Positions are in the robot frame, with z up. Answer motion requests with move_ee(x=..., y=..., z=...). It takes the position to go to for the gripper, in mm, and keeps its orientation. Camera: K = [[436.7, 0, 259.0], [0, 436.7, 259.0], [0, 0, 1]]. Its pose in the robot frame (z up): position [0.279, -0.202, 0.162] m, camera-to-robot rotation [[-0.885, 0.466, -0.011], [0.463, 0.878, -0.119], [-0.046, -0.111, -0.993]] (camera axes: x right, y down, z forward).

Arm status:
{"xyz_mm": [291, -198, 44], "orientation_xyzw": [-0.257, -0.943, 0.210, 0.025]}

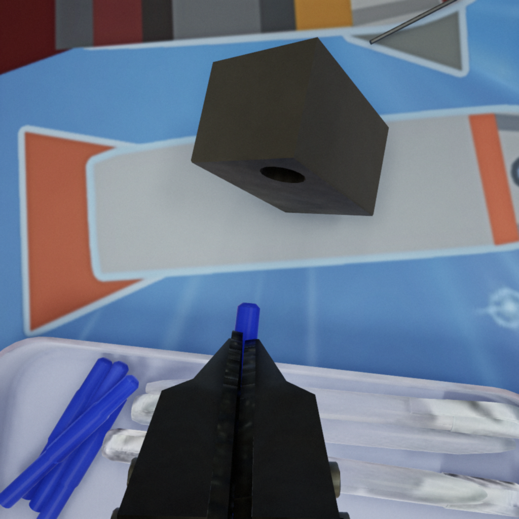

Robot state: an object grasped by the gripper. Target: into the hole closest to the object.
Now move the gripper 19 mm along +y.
move_ee(x=291, y=-179, z=44)
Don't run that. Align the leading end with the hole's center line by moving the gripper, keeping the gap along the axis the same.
move_ee(x=290, y=-197, z=42)
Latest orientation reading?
[-0.257, -0.943, 0.210, 0.025]
